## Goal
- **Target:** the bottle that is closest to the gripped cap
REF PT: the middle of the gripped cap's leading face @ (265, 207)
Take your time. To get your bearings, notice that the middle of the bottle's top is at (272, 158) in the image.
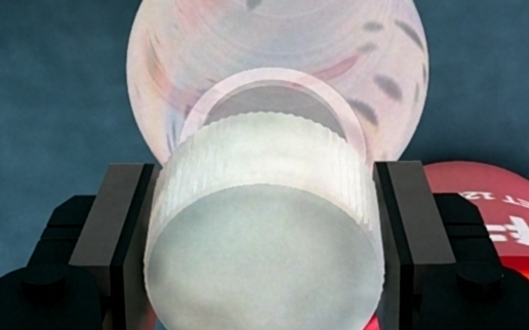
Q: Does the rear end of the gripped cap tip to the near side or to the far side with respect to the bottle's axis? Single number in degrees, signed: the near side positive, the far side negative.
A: -11
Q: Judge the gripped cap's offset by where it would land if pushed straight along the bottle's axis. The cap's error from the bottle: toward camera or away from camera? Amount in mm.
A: Toward camera, 3.2 mm.
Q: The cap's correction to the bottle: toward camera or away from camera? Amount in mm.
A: Away from camera, 3.2 mm.
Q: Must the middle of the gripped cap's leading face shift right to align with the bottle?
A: Yes
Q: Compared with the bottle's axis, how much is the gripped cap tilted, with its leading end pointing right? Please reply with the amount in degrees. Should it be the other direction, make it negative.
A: -1
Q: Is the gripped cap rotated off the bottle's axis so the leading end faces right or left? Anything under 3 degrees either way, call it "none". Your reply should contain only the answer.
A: none
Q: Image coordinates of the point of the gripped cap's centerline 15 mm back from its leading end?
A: (263, 270)
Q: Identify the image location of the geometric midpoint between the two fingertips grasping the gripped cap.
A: (266, 239)
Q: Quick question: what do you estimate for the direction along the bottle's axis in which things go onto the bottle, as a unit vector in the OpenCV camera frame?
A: [0.04, -0.27, 0.96]
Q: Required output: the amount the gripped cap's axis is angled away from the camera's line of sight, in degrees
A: 34 degrees
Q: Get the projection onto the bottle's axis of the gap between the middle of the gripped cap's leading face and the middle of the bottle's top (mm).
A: 28.7 mm
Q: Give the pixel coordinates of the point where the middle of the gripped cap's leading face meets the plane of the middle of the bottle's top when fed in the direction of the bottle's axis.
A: (269, 140)
